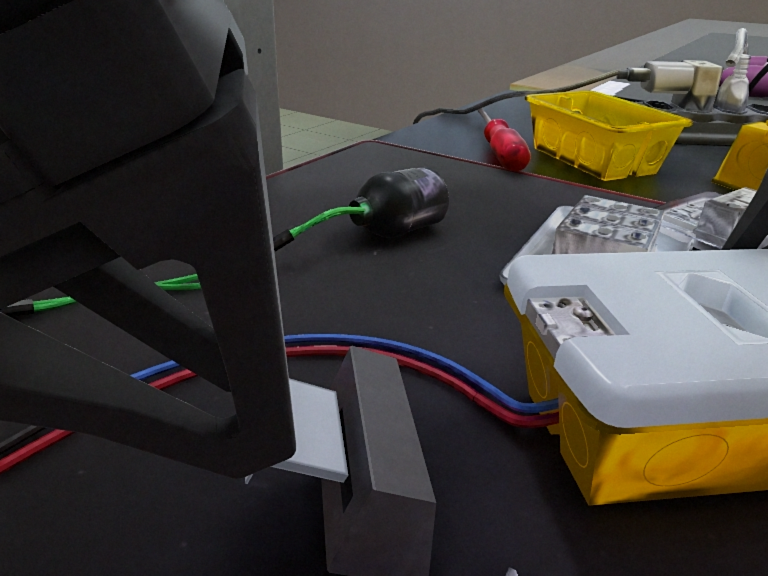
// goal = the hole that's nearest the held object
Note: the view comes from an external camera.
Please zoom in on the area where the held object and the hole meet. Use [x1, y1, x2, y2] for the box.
[240, 296, 520, 576]
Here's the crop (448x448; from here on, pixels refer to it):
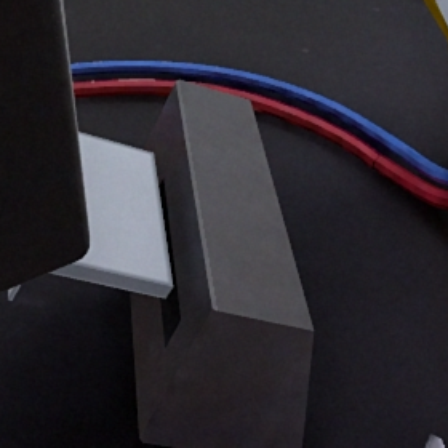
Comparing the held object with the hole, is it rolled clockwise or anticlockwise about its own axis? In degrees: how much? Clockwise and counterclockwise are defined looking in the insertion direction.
Clockwise, 2.7 deg
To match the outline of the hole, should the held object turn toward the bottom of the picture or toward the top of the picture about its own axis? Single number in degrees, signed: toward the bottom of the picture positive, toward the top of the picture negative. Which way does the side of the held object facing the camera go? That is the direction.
-2.7
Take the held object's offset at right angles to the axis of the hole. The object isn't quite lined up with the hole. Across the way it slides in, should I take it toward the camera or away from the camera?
away
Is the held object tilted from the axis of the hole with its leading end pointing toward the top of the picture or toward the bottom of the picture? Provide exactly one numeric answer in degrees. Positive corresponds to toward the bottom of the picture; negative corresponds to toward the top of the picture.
0.8
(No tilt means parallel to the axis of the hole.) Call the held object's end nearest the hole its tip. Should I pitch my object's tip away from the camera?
No.
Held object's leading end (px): (159, 220)
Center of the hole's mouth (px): (164, 255)
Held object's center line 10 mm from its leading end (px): (98, 204)
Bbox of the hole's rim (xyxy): [150, 177, 181, 348]
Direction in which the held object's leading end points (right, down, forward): [0.87, 0.32, 0.38]
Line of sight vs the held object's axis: 67.7 deg
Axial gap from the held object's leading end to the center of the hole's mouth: 3.9 mm
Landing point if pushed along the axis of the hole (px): (183, 225)
